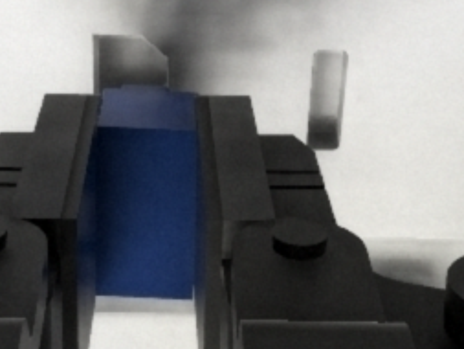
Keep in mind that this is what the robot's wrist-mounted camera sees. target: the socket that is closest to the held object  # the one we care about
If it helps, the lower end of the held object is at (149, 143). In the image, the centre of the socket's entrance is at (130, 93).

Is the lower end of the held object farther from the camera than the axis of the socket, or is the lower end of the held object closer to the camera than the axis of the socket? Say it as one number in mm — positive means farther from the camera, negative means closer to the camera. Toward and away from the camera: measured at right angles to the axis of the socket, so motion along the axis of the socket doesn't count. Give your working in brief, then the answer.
Leading end at (149, 143), socket at (130, 93)
Gap along the axis ≈ 4.4 mm
Pushed straight in, it lands at (149, 124)
Its miss has a component of 31.0 px farther from the camera
Scale that way ≈ 5.94 px/mm
Offset = 31.0 / 5.94 = 5.2 mm
=> +5.2
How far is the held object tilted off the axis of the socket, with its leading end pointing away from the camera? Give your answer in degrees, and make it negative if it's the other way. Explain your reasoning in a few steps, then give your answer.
Leading end at (149, 143)
20 mm back along its center line: (146, 195)
If it were straight, that would be at (145, 241)
The difference has a component of 40.7 px closer to the camera
At about 6.39 px/mm, that's 40.7 / 6.39 = 6.4 mm
Its back end leans asin(6.4 / 20) = 19° that way, so its leading end points farther from the camera
=> +19
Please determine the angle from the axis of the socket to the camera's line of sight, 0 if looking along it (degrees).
34
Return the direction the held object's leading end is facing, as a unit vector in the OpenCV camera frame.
[0.00, -0.20, 0.98]
